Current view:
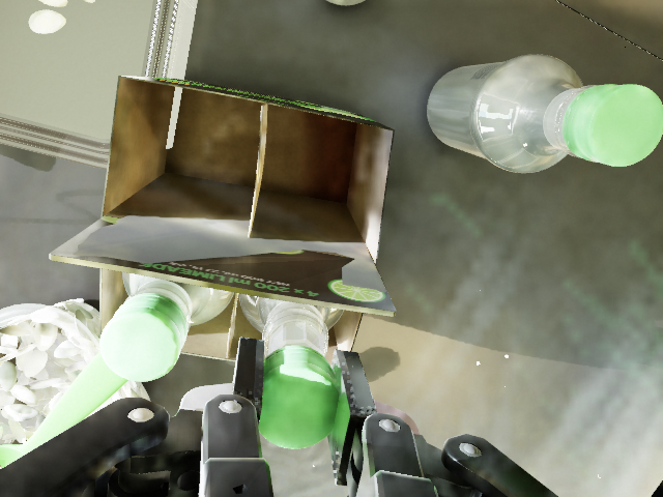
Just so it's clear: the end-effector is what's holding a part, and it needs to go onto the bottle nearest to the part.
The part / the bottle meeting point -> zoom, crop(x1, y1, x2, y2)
crop(220, 290, 360, 430)
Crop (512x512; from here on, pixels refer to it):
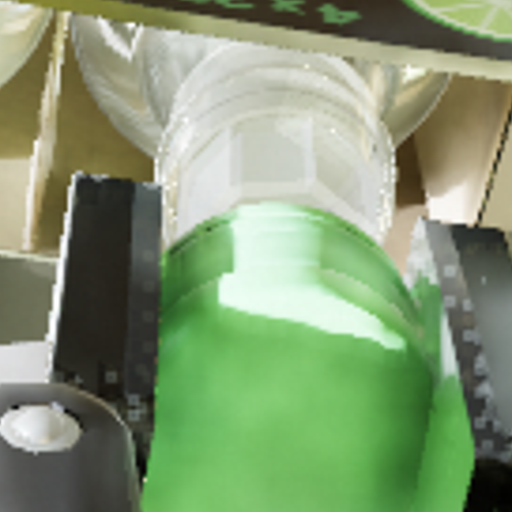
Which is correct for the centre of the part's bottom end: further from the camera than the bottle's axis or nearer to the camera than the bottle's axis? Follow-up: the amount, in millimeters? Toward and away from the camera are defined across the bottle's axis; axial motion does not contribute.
Nearer, 2.1 mm
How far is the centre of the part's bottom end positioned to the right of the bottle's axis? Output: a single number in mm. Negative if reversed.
-0.8
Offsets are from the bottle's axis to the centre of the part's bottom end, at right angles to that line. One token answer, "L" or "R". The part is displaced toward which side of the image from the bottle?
L
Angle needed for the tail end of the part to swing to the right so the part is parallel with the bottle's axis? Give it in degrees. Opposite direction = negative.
-2
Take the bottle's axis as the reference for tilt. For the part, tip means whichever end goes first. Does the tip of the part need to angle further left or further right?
Further right
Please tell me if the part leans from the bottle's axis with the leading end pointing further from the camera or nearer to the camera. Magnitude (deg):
Further, 5°
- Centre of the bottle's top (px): (279, 273)
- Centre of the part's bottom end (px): (272, 338)
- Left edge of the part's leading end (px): (125, 348)
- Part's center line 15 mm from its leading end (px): (280, 425)
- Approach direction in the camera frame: [-0.08, -0.29, 0.95]
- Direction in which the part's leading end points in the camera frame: [-0.11, -0.21, 0.97]
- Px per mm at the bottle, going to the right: 10.7
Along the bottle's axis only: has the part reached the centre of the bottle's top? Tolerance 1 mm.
No
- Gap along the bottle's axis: 14.8 mm
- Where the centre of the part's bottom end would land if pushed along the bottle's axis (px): (269, 253)
